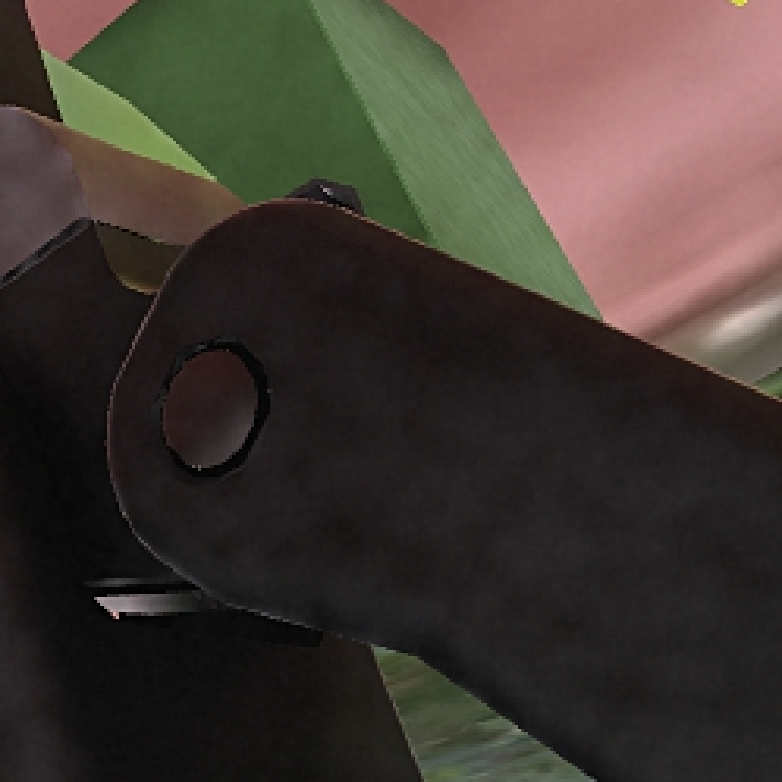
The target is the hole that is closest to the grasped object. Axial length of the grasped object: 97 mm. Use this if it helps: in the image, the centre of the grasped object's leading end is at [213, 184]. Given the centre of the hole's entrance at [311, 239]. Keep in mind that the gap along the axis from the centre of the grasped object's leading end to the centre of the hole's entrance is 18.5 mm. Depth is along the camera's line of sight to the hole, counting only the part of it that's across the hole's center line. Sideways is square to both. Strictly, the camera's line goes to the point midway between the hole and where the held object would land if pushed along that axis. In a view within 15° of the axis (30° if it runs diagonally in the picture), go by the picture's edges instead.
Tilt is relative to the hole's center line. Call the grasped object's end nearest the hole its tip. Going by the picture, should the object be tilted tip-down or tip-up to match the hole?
tip-down
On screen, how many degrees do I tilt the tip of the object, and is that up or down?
4°, down
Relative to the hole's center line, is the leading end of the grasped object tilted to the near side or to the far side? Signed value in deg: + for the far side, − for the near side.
5
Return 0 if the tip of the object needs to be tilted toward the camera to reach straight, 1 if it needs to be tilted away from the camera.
0
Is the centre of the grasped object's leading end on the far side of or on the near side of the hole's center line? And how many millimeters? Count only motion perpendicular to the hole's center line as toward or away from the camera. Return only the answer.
Near side, 1.7 mm
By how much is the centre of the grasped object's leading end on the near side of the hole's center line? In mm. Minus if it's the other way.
1.7
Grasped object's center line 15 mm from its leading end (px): [112, 142]
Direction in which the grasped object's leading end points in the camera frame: [0.62, 0.26, 0.74]
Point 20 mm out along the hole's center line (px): [191, 173]
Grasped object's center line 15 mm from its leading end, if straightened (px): [108, 125]
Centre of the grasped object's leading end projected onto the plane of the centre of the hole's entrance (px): [323, 245]
